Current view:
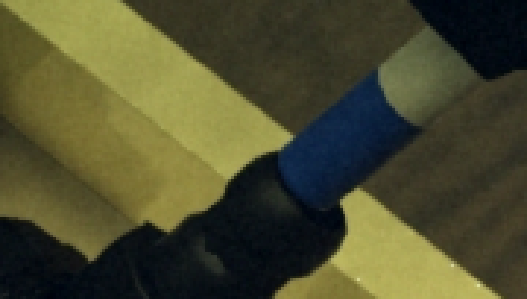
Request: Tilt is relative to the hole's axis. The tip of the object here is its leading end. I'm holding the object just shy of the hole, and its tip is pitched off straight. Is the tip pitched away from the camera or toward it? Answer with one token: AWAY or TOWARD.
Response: AWAY
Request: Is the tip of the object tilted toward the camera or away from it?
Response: away
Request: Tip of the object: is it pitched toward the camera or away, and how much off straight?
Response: Away, 10°
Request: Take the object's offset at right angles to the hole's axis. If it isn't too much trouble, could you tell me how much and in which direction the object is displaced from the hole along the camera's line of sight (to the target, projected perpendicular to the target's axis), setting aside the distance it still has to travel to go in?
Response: 1.9 mm toward the camera
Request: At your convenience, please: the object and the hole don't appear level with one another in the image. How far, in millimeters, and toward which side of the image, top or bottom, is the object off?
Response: Toward the top, 1.6 mm
